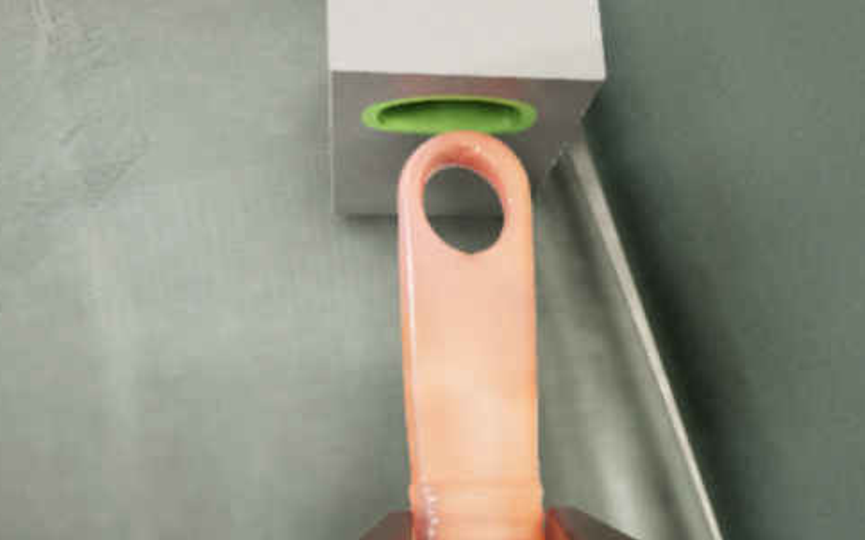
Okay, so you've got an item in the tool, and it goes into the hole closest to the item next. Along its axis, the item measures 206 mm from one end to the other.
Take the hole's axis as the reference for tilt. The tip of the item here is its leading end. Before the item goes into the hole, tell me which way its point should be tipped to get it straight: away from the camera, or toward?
Toward
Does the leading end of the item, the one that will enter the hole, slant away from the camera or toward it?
away
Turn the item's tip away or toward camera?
toward
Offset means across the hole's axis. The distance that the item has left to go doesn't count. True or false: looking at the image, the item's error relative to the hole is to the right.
True
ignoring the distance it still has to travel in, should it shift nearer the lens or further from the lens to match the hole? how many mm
nearer the lens, 3.8 mm
